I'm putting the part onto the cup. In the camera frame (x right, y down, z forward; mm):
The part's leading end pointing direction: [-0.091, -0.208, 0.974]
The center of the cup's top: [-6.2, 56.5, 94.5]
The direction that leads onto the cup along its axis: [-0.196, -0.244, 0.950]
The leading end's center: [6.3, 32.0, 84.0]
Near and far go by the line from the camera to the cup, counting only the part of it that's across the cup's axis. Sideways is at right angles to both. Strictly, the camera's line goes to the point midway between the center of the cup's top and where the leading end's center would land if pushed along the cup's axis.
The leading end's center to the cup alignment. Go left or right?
Left
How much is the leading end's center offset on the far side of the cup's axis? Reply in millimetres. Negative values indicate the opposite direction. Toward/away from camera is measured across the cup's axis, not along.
-23.1
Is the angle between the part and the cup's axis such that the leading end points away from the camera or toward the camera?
Away
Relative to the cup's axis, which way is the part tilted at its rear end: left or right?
Left
